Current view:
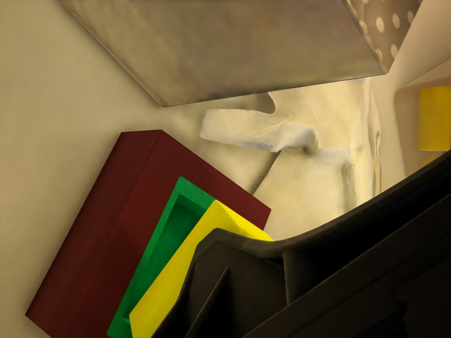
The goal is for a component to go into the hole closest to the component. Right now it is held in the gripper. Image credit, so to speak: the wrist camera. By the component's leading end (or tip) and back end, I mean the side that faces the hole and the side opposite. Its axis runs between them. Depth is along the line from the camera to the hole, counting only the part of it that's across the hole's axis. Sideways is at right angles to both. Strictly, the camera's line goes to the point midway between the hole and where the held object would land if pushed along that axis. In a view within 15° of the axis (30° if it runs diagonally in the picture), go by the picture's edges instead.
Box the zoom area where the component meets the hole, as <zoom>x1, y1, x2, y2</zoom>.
<zoom>30, 88, 280, 338</zoom>
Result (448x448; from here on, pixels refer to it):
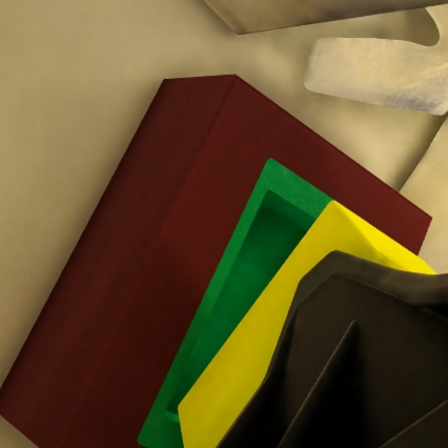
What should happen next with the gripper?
Swing the component's back end 21 degrees toward the top of the picture and 17 degrees further from the camera, pivoting on its leading end. Shift the component 6.0 mm further from the camera. Then guide it straight in.
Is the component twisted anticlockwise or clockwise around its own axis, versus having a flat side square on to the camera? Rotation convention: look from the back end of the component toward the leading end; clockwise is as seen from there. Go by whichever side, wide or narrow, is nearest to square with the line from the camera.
anticlockwise
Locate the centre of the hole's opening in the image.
[262, 319]
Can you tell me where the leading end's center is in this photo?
[303, 332]
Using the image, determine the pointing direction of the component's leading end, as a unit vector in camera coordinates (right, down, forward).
[-0.29, -0.26, 0.92]
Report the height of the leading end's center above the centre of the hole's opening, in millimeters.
24.4 mm
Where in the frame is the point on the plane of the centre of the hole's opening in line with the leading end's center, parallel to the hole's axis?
[244, 312]
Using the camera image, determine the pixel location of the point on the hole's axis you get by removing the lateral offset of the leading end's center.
[321, 339]
